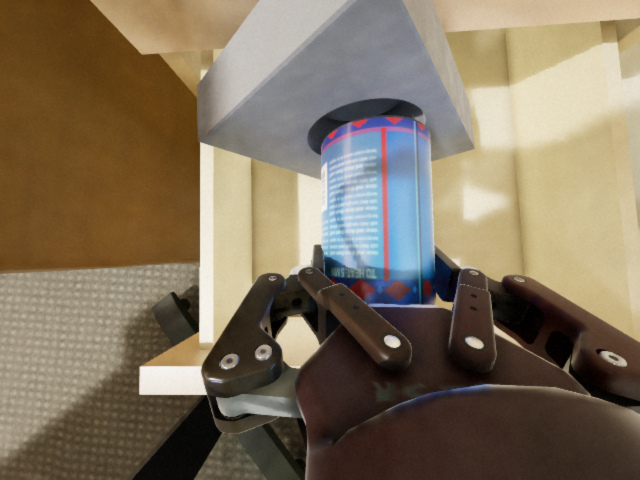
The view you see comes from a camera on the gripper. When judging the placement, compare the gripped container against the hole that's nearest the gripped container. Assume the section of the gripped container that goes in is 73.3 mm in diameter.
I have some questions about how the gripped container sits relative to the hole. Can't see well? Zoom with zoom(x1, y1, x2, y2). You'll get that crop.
zoom(150, 100, 520, 470)
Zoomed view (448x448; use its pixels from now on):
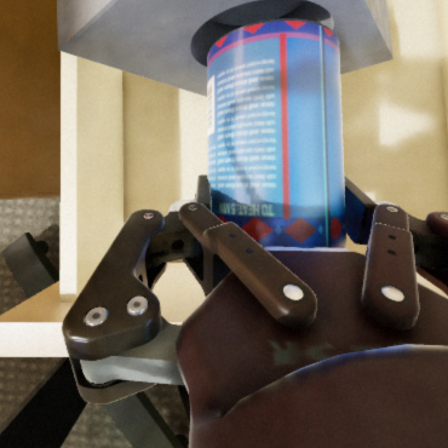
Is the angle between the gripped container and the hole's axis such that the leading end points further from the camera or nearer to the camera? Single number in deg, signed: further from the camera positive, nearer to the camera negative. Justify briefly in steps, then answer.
If it were straight, the gripped container would be seen about 65° from end-on
It's seen about 64° from end-on
Its rear end leans 65 - 64 = 1° nearer to the camera, so its leading end points further from the camera
So: 1
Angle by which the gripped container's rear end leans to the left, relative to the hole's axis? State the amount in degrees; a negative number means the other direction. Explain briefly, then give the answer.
Leading end at (269, 55)
50 mm back along its center line: (271, 140)
If it were straight, that would be at (276, 140)
The difference has a component of 4.9 px to the left
At about 1.8 px/mm, that's 4.9 / 1.8 = 2.7 mm
Its rear end leans asin(2.7 / 50) = 3° that way, so its leading end points to the right
So: 3
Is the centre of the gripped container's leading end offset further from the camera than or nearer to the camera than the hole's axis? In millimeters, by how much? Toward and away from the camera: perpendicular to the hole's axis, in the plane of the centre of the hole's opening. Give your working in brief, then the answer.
Leading end at (269, 55), hole at (258, 44)
Gap along the axis ≈ 2.6 mm
Pushed straight in, it lands at (269, 51)
Its miss has a component of 8.3 px further from the camera
Scale that way ≈ 0.83 px/mm
Offset = 8.3 / 0.83 = 10.0 mm
So: further, 10.0 mm
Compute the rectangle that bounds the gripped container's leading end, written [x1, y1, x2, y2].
[207, 16, 338, 80]
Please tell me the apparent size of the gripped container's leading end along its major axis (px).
132 px
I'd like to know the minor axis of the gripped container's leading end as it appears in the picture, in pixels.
61 px
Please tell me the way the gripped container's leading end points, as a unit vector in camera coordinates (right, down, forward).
[0.00, -1.00, 0.07]
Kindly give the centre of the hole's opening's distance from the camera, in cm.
17.1 cm
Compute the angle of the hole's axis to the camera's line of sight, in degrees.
63°
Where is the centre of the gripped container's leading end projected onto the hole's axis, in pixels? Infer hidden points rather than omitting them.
(258, 49)
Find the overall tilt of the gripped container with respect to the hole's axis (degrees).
3°
